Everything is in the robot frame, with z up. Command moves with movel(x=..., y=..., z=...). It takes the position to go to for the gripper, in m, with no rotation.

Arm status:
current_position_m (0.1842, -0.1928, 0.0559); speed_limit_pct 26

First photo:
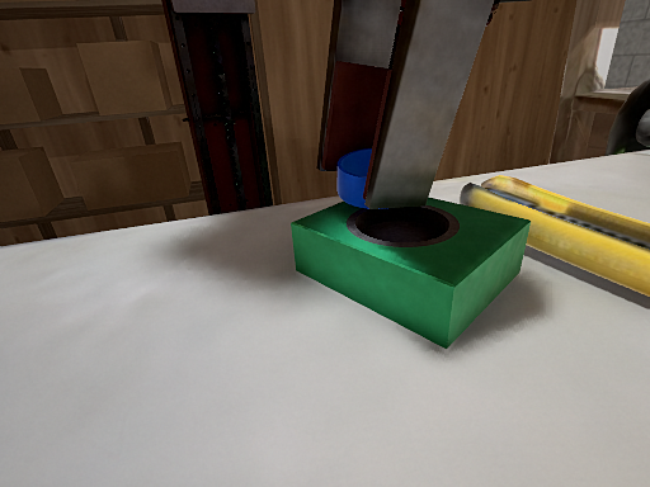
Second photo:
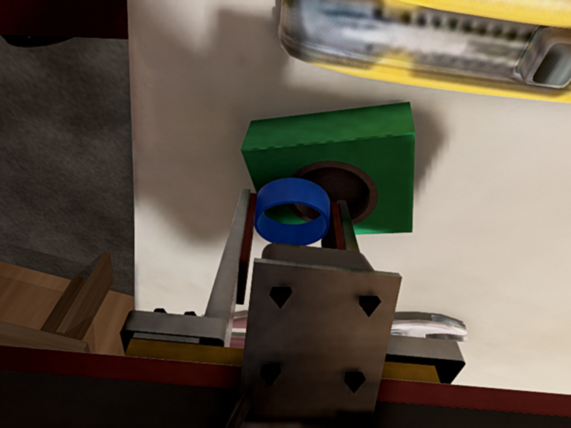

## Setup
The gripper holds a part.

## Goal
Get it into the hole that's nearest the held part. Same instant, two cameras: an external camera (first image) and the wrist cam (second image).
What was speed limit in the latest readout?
26%
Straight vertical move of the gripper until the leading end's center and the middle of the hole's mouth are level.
movel(x=0.1842, y=-0.1928, z=0.0477)
